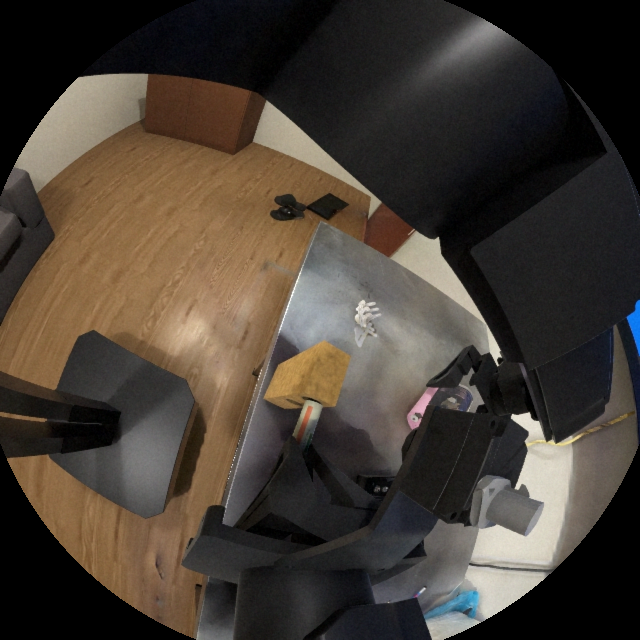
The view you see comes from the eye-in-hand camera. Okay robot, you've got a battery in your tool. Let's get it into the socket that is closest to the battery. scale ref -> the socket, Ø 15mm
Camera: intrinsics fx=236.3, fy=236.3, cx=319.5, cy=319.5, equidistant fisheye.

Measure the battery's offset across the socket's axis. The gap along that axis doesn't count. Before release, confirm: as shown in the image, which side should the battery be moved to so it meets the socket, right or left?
Left

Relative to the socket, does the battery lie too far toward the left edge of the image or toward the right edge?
It lies too far toward the right edge.

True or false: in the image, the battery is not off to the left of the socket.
True
